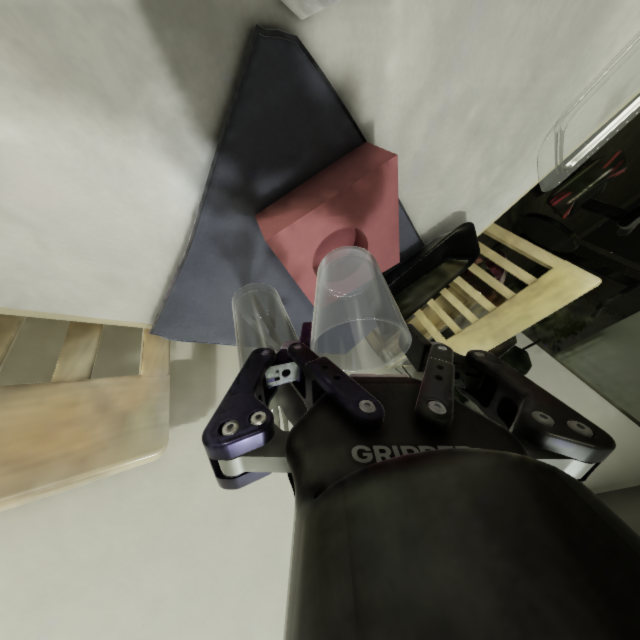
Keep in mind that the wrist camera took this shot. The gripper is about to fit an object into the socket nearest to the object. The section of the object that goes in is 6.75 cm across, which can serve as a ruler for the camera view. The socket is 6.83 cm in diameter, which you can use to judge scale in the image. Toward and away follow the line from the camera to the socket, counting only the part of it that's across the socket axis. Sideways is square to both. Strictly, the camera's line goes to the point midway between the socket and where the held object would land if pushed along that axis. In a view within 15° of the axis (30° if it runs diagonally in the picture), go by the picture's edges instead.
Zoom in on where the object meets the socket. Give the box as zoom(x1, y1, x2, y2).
zoom(270, 170, 500, 400)
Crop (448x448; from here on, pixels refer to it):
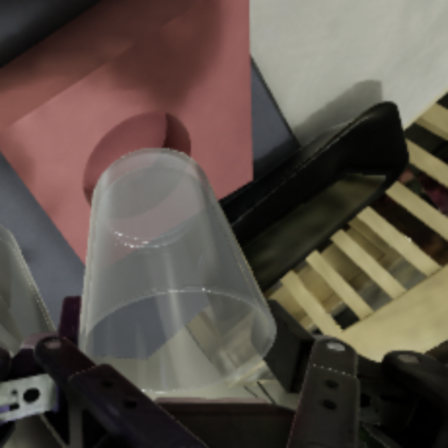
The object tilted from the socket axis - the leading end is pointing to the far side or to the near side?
Far side
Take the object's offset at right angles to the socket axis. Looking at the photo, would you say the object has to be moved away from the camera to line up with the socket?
No
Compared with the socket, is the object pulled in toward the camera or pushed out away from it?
Pushed out
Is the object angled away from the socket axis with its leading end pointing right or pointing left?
Right
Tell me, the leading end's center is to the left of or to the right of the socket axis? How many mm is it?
Left, 5 mm
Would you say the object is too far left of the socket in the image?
Yes
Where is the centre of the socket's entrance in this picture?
[138, 171]
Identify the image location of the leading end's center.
[149, 199]
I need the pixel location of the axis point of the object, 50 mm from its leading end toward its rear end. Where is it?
[160, 263]
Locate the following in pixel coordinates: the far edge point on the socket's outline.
[161, 202]
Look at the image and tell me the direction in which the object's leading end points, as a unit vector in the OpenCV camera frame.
[-0.01, -0.76, 0.64]
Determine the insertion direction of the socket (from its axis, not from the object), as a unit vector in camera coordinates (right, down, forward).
[-0.38, -0.73, 0.57]
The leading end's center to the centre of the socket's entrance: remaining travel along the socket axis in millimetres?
19 mm
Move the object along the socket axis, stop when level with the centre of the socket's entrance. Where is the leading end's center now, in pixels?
[134, 180]
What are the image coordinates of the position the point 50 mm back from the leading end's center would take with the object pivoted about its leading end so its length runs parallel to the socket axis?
[196, 261]
